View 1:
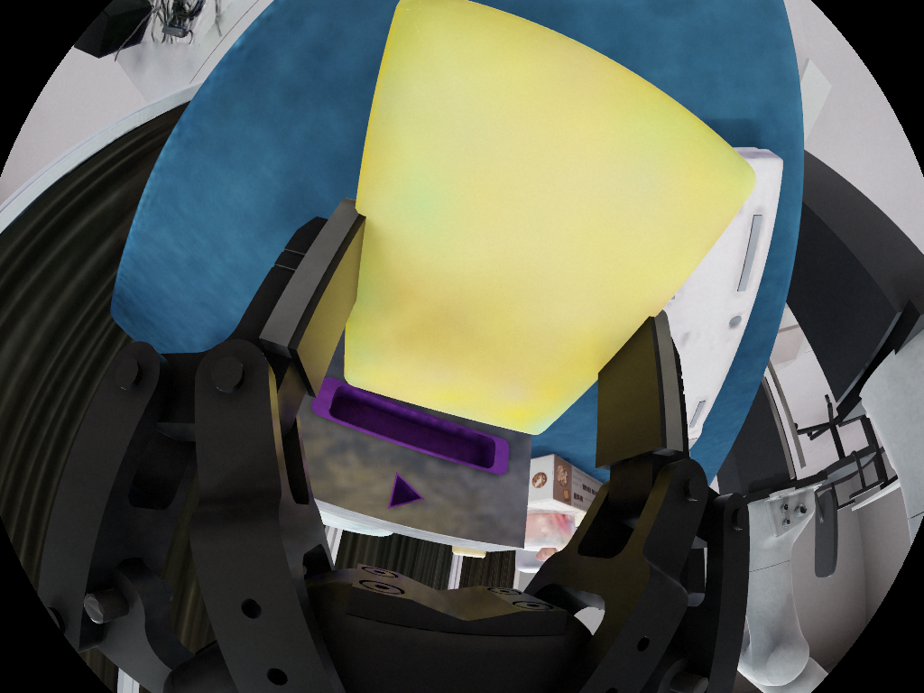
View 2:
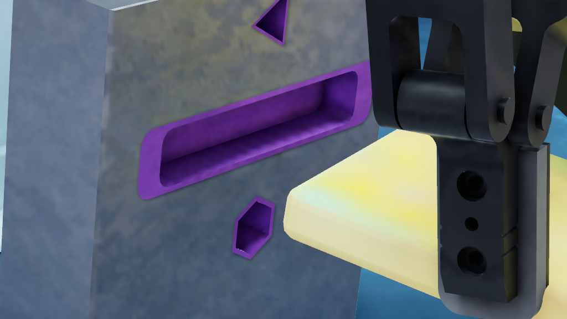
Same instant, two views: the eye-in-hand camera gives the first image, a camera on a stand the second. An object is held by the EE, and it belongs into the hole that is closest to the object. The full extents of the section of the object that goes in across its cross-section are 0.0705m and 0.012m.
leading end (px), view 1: (446, 401)
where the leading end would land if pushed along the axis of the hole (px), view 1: (419, 428)
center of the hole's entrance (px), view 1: (417, 430)
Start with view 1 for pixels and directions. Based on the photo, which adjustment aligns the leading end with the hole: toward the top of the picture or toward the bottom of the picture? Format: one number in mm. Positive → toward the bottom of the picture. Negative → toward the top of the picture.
0.7
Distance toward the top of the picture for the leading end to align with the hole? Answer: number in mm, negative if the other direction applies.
-0.7
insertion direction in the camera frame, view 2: [-0.76, -0.31, 0.57]
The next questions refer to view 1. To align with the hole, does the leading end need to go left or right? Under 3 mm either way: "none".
none
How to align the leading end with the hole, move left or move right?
left
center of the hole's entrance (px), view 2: (264, 126)
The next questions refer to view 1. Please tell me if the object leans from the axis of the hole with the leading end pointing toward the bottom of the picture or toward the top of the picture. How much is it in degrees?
4.6 deg down
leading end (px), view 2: (354, 166)
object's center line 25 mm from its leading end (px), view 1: (468, 357)
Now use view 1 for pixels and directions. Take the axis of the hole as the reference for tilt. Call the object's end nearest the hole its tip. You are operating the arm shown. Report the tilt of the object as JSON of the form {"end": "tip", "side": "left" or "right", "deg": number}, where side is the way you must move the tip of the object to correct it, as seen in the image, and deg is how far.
{"end": "tip", "side": "left", "deg": 8.2}
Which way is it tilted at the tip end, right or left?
right
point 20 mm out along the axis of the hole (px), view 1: (435, 411)
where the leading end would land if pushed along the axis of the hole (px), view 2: (262, 129)
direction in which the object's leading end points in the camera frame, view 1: [-0.29, 0.62, 0.73]
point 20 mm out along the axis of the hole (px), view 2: (328, 151)
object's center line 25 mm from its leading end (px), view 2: (449, 202)
